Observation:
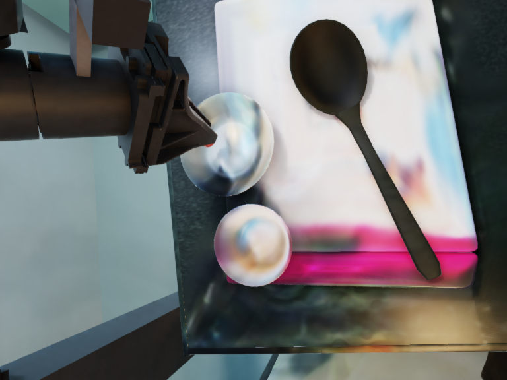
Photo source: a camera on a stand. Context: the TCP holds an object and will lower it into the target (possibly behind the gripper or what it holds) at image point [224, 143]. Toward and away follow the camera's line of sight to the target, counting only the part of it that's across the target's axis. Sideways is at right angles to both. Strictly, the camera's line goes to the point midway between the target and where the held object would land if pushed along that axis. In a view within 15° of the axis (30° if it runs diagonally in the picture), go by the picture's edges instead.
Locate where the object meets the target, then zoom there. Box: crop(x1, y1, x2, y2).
crop(160, 40, 380, 260)
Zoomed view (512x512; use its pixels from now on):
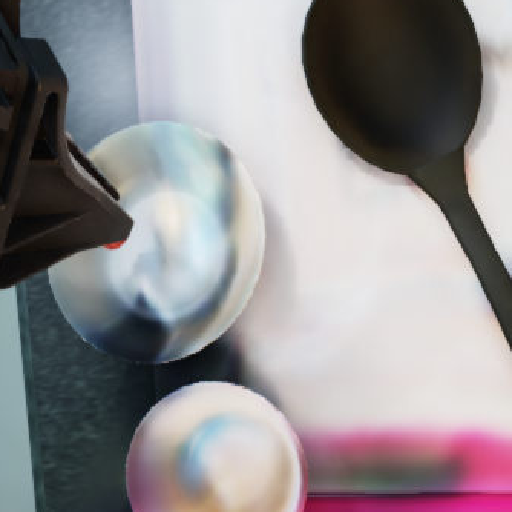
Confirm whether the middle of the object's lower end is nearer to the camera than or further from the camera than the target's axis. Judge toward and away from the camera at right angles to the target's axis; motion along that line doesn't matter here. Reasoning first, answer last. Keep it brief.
Leading end at (113, 228), target at (150, 240)
Gap along the axis ≈ 3.1 mm
Pushed straight in, it lands at (115, 230)
Its miss has a component of 34.8 px further from the camera
Scale that way ≈ 1.86 px/mm
Offset = 34.8 / 1.86 = 18.7 mm
Answer: Further
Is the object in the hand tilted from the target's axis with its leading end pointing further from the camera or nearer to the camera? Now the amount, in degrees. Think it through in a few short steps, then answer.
If it were straight, the object would be seen about 30° from end-on
It's seen about 33° from end-on
Its tail end leans 33 - 30 = 3° further from the camera, so its leading end points nearer to the camera
Answer: Nearer, 3°
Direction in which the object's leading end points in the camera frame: [0.37, 0.06, 0.93]
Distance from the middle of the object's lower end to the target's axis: 19.3 mm
